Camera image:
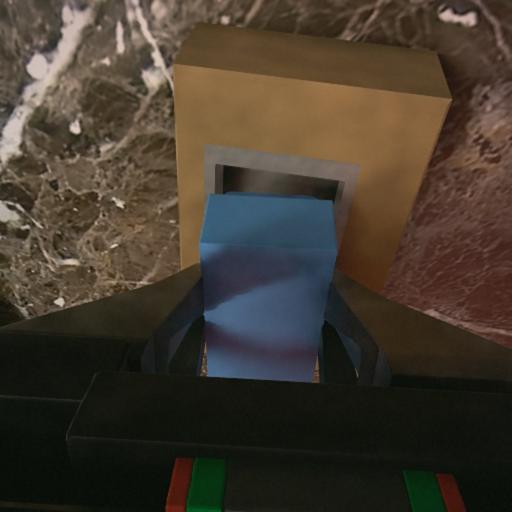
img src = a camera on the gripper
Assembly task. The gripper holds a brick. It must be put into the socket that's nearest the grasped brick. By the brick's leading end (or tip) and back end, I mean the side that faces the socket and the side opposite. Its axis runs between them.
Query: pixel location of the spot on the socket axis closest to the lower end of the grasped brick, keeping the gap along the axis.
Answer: [267, 271]
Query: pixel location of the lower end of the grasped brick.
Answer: [266, 271]
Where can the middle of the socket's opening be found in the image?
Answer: [268, 262]
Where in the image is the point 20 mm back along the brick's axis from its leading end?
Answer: [263, 323]
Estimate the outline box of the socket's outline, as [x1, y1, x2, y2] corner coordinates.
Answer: [211, 163, 345, 336]
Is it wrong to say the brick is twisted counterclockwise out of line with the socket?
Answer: No
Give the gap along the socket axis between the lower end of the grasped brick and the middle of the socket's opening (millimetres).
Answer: 3.7 mm
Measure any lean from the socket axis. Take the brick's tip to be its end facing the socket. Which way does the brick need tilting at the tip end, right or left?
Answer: Right
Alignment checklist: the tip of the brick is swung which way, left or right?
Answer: left
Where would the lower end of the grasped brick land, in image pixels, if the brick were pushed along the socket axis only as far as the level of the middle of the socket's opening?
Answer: [267, 262]
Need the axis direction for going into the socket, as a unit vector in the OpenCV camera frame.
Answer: [0.13, -0.68, 0.72]
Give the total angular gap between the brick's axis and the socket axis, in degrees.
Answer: 4°
